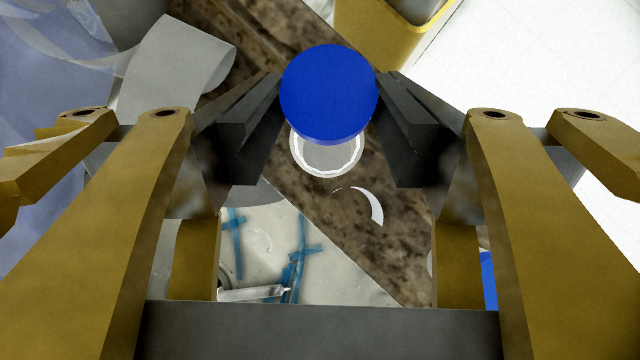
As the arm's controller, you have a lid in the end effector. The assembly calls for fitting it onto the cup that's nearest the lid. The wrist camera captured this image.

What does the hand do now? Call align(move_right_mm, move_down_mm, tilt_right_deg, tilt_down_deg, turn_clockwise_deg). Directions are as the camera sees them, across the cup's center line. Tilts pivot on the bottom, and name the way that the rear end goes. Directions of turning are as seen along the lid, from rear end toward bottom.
align(-0.6, 16.2, 1, 4, 0)

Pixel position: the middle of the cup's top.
(326, 140)

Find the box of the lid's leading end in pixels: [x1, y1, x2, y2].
[282, 56, 374, 145]

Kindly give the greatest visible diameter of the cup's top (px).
67

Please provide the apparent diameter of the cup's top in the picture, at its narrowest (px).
66

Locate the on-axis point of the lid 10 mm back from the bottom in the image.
(328, 91)

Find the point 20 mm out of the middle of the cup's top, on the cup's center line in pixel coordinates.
(327, 134)

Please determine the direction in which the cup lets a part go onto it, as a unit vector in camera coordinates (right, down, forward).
[0.02, 0.00, 1.00]

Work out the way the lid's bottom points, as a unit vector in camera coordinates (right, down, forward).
[0.03, 0.08, 1.00]

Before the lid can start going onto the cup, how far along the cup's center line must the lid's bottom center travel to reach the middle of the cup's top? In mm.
Unclear from nearly end-on: probably 10 to 25 mm. A side view would settle it.

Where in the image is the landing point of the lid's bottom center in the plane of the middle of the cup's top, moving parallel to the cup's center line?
(327, 113)
